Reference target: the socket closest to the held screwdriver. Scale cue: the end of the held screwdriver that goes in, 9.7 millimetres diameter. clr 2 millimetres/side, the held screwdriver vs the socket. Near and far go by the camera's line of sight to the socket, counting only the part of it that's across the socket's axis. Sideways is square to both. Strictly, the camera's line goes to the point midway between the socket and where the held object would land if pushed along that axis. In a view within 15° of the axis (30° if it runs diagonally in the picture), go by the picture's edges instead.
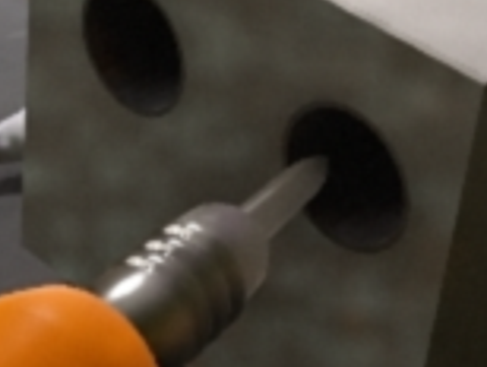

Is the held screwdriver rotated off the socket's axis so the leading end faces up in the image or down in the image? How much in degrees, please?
up, 7 degrees
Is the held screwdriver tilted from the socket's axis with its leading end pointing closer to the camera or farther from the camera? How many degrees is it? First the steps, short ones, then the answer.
Leading end at (325, 160)
30 mm back along its center line: (134, 326)
If it were straight, that would be at (76, 307)
The difference has a component of 34.0 px closer to the camera
At about 7.04 px/mm, that's 34.0 / 7.04 = 4.8 mm
Its back end leans asin(4.8 / 30) = 9° that way, so its leading end points farther from the camera
Answer: farther, 9 degrees
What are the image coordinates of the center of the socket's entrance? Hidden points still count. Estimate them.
(343, 177)
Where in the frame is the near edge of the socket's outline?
(388, 151)
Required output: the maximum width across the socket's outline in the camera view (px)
152 px
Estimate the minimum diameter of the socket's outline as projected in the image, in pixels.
101 px
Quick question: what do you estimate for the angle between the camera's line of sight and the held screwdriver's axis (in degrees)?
40 degrees
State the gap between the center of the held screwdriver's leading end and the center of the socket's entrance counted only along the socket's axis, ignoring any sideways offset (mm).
1.6 mm
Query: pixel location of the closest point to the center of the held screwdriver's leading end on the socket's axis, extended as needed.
(332, 184)
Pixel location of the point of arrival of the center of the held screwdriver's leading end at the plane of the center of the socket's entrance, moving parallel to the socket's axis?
(336, 153)
